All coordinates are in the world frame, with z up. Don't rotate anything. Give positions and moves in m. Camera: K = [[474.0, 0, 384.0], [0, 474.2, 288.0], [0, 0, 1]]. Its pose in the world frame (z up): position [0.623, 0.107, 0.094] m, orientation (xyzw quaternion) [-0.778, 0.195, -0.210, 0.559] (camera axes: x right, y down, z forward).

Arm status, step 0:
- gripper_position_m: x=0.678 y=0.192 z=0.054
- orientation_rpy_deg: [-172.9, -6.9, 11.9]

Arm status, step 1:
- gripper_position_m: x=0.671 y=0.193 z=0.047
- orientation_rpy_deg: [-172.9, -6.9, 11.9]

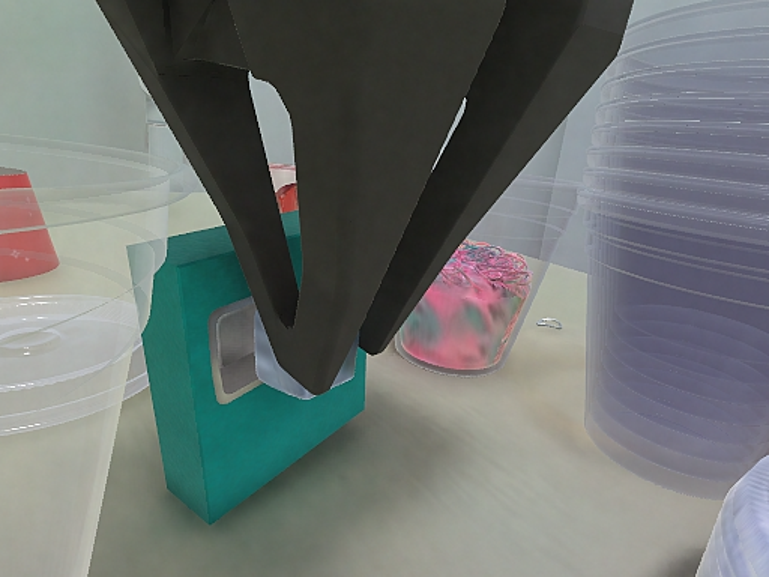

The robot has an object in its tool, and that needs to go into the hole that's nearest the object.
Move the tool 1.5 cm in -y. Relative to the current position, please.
x=0.000 y=-0.015 z=0.000
